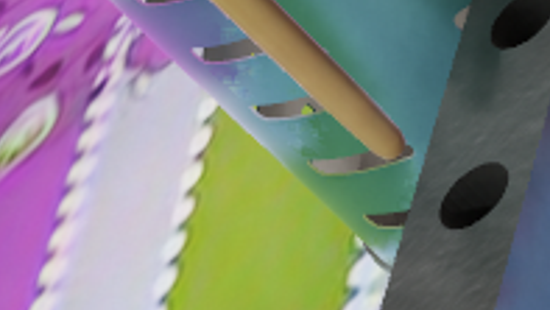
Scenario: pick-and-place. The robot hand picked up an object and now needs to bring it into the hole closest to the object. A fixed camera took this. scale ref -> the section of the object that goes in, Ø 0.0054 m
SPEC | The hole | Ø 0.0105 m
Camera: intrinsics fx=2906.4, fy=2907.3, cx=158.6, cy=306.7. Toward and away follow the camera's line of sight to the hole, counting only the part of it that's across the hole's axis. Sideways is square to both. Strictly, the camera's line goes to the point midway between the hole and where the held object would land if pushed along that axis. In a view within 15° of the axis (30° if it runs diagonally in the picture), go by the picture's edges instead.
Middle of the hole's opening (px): [473, 195]
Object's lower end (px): [398, 152]
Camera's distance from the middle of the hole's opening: 36.3 cm
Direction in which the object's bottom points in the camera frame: [0.66, 0.60, 0.44]
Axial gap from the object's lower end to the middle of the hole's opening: 11.3 mm
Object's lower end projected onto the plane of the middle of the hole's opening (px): [452, 208]

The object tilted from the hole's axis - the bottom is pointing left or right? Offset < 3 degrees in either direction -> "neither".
neither

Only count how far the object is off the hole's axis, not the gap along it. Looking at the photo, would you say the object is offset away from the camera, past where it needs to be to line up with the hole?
Yes

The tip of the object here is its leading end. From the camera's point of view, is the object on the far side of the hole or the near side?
The far side

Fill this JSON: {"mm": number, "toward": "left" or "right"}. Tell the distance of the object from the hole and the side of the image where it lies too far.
{"mm": 2.9, "toward": "left"}

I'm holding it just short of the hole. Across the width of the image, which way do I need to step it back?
To the right.

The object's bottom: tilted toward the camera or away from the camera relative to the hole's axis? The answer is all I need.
Toward
